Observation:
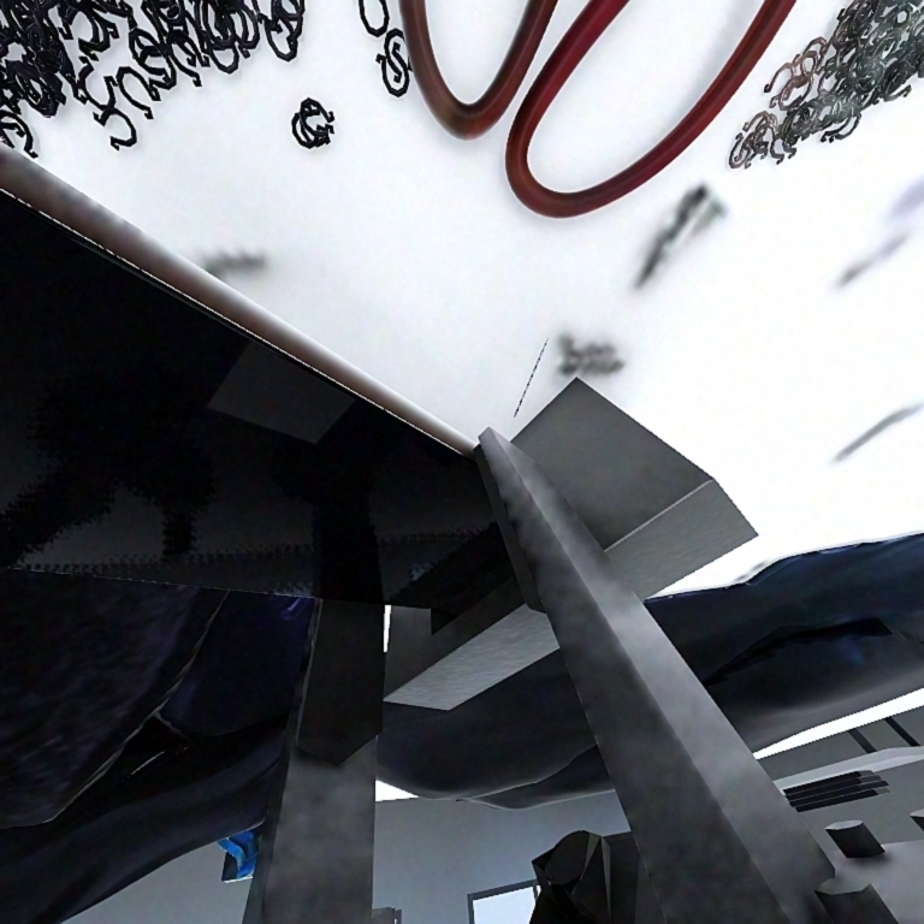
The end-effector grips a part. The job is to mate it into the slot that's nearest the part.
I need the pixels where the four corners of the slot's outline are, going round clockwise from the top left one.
x=430, y=607, x=551, y=511, x=565, y=537, x=431, y=636
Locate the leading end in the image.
x=491, y=556
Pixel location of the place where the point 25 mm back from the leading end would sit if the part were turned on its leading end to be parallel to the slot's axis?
x=443, y=533
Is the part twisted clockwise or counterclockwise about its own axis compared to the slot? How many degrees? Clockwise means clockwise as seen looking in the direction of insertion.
2.2° clockwise
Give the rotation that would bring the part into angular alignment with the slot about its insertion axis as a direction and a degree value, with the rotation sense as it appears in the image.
anticlockwise 2.2 deg
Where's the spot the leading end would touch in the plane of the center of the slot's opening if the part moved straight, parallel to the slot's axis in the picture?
x=495, y=558
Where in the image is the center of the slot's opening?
x=487, y=578
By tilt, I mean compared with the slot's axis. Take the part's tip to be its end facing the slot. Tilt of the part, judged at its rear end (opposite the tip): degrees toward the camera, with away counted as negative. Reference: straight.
9.5°
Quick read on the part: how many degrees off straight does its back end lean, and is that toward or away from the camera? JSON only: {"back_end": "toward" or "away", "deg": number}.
{"back_end": "toward", "deg": 9.5}
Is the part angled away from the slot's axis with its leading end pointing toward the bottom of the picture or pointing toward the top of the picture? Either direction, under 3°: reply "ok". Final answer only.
up
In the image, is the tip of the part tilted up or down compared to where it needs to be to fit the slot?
up
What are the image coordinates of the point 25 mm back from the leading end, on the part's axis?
x=446, y=543
